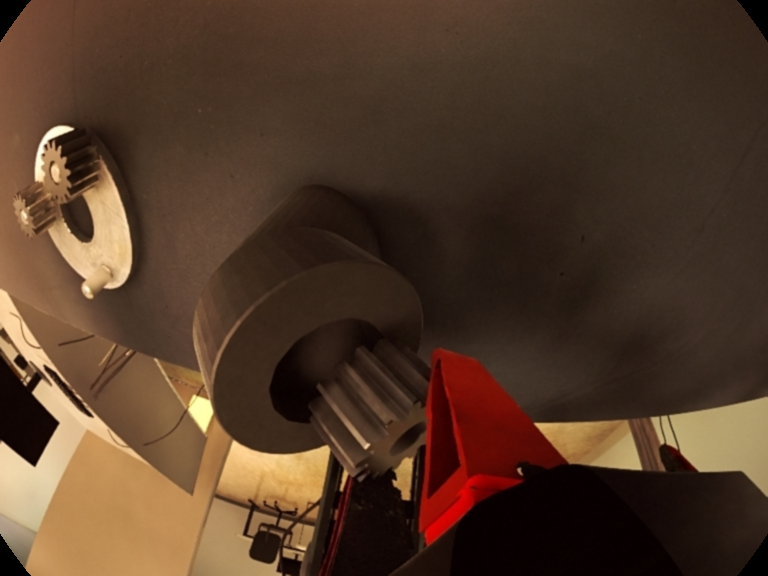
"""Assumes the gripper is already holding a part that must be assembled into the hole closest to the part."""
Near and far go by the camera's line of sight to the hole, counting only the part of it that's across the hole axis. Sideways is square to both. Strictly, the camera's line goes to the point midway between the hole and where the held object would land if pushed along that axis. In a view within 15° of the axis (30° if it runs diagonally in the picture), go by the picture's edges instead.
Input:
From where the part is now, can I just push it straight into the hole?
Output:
Not yet. Tilt the part's rear end 4° nearer to the camera, pivoting on its leading end. Move the part 5.0 mm to the left and 11.5 mm nearer to the camera. Then slide it straight in.
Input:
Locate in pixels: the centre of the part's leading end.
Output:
(361, 387)
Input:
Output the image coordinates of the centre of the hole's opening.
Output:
(332, 376)
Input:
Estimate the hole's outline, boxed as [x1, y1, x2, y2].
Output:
[270, 317, 385, 423]
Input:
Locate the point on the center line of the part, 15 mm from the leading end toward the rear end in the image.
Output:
(388, 417)
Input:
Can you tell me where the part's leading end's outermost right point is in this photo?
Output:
(407, 348)
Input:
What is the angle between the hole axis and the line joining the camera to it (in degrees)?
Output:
51°
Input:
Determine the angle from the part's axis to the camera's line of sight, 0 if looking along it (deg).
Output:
60°
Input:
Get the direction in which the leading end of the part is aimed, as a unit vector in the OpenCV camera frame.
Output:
[-0.61, -0.48, 0.63]
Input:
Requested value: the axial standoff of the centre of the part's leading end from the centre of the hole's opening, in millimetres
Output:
3.0 mm
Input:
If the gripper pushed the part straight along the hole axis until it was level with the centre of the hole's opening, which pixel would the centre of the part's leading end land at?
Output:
(356, 382)
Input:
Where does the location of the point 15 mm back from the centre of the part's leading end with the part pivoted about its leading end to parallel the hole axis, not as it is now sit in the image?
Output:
(388, 415)
